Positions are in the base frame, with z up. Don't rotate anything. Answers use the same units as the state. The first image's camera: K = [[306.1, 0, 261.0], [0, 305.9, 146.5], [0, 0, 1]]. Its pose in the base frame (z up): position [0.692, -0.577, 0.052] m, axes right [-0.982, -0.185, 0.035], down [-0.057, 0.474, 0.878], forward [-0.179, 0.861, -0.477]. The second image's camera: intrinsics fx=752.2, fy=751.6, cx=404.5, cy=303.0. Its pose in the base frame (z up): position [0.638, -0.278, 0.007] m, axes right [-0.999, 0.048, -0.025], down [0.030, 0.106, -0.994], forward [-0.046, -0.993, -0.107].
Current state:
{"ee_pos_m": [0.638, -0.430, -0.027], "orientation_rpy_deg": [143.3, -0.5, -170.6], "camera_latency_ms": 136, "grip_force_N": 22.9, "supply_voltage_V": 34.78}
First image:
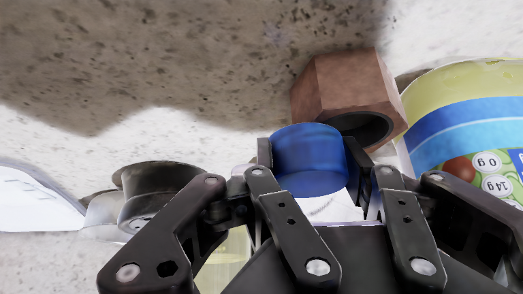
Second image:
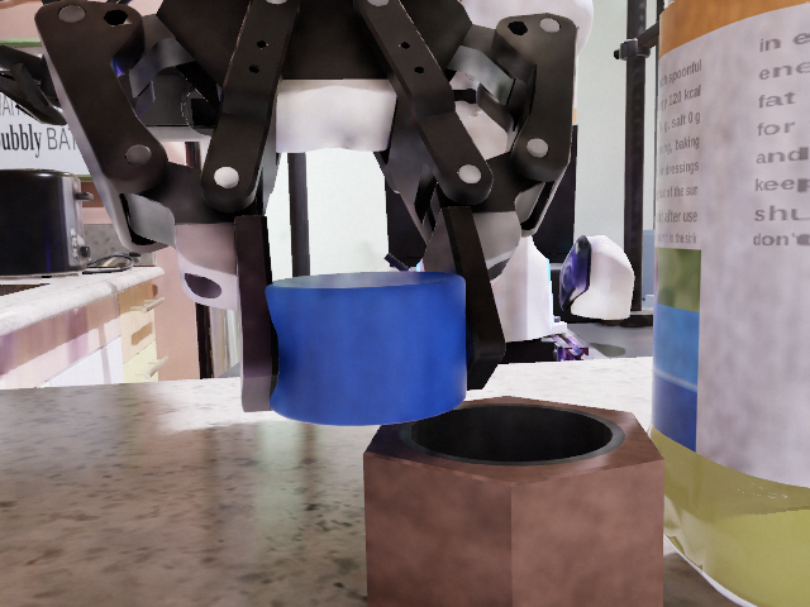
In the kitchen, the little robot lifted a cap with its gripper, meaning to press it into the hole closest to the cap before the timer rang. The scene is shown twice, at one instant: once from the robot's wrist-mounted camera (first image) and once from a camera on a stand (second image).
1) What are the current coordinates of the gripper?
[0.638, -0.430, -0.027]
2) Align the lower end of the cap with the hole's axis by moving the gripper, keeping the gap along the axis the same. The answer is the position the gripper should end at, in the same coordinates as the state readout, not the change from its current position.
[0.608, -0.429, -0.027]
